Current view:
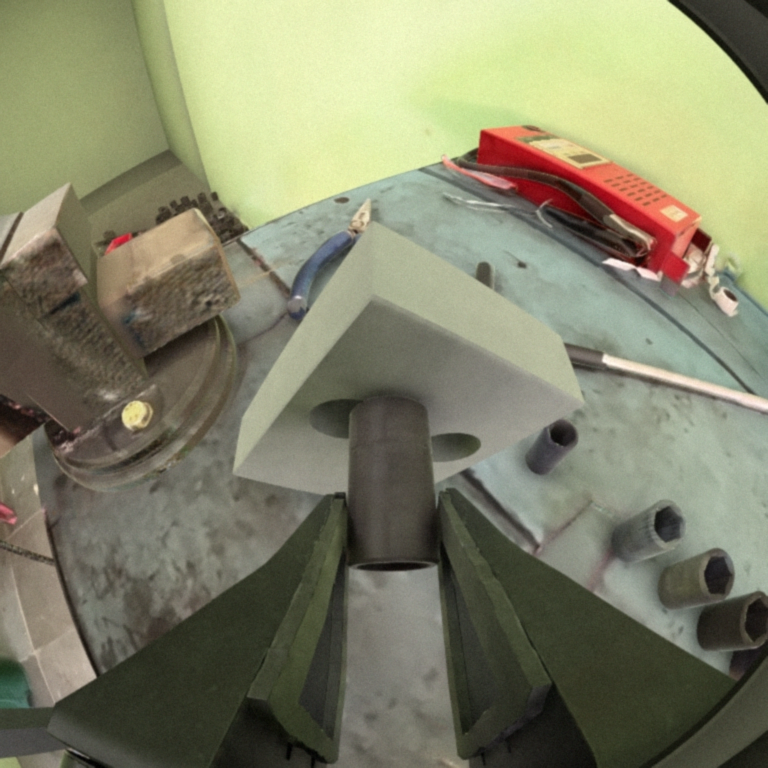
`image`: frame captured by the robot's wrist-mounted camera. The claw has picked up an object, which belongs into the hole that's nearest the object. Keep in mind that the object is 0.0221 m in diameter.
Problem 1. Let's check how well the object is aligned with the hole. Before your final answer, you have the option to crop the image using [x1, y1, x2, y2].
[240, 340, 540, 640]
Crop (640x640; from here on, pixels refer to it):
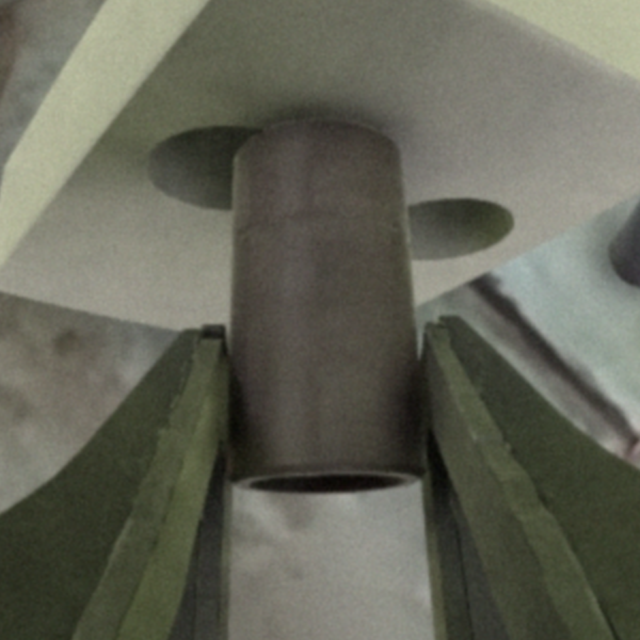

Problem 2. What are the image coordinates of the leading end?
(318, 159)

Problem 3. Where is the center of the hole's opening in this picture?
(231, 172)

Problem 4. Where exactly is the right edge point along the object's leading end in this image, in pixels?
(401, 159)

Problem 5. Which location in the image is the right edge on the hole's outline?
(317, 172)

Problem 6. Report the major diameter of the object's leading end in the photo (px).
167 px

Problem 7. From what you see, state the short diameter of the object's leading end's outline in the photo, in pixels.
85 px

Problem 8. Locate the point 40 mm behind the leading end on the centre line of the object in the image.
(326, 464)

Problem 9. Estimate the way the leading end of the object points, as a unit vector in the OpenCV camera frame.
[-0.02, -0.82, 0.58]

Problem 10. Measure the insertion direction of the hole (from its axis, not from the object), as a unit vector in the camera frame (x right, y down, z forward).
[-0.02, -0.82, 0.57]

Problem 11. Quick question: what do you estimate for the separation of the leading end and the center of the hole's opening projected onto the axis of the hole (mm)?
1.2 mm

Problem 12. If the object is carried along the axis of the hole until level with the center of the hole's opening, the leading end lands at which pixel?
(317, 151)

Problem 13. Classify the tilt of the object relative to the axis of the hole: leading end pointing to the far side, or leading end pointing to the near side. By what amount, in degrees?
0°

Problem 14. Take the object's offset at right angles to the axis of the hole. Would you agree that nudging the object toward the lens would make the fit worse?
Yes

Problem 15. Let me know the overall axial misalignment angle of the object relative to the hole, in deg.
0°
